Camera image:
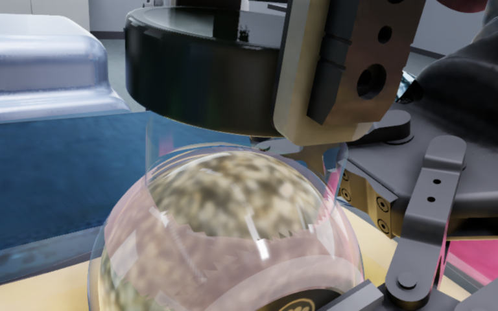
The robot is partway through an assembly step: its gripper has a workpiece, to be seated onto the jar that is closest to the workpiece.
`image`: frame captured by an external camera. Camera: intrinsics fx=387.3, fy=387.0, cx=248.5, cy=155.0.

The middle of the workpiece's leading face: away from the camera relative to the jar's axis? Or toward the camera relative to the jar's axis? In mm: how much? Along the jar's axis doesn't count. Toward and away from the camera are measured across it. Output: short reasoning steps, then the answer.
Bottom at (246, 91), jar at (245, 161)
Gap along the axis ≈ 23.1 mm
Pushed straight on, it lands at (236, 163)
Its miss has a component of 2.8 px toward the camera
Scale that way ≈ 1.47 px/mm
Offset = 2.8 / 1.47 = 1.9 mm
=> 1.9 mm toward

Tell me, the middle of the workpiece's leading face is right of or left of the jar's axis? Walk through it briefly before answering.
Bottom at (246, 91), jar at (245, 161)
Gap along the axis ≈ 23.1 mm
Pushed straight on, it lands at (236, 163)
Its miss has a component of 8.6 px left
Scale that way ≈ 3.22 px/mm
Offset = 8.6 / 3.22 = 2.7 mm
=> left

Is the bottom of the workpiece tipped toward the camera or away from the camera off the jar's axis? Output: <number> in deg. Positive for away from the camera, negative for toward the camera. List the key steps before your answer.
If it were straight, the workpiece would be seen about 73° from end-on
It's seen about 73° from end-on
Its tail end leans 73 - 73 = 0°
=> 0

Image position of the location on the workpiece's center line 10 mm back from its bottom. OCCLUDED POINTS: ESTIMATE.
(250, 55)

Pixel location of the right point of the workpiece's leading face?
(359, 105)

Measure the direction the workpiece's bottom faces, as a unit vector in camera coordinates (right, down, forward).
[-0.12, 0.89, 0.44]

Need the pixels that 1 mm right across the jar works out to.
3.2
